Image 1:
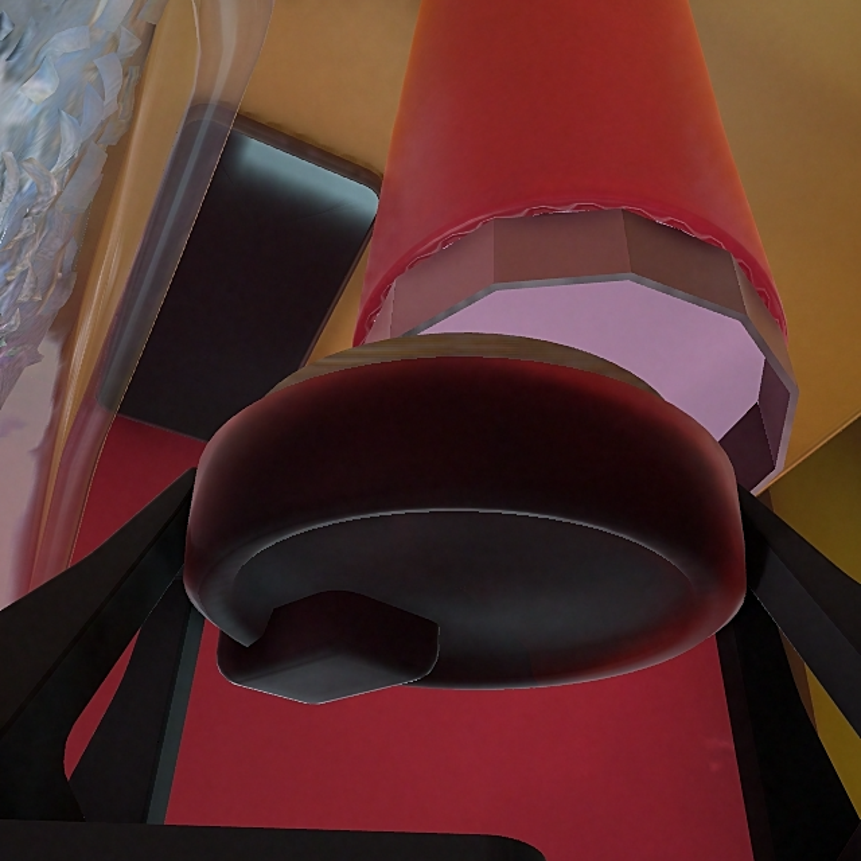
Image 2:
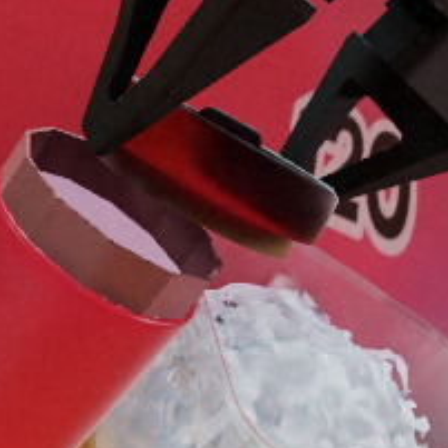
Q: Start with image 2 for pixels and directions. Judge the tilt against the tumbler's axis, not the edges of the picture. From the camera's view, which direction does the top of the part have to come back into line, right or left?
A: Right

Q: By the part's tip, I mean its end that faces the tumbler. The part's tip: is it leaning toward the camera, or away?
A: toward

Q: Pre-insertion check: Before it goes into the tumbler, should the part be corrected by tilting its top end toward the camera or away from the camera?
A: Its top end should be tilted 8° toward the camera.

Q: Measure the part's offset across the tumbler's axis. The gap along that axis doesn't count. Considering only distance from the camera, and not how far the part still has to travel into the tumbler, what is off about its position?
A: It is too far from the camera

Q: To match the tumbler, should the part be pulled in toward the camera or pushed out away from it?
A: Pulled in

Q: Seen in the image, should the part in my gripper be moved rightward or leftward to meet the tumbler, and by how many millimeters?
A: Leftward, 17 mm

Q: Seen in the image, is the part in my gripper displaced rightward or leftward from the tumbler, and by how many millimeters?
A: Rightward, 17 mm

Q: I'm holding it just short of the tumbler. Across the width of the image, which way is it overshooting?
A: To the right.
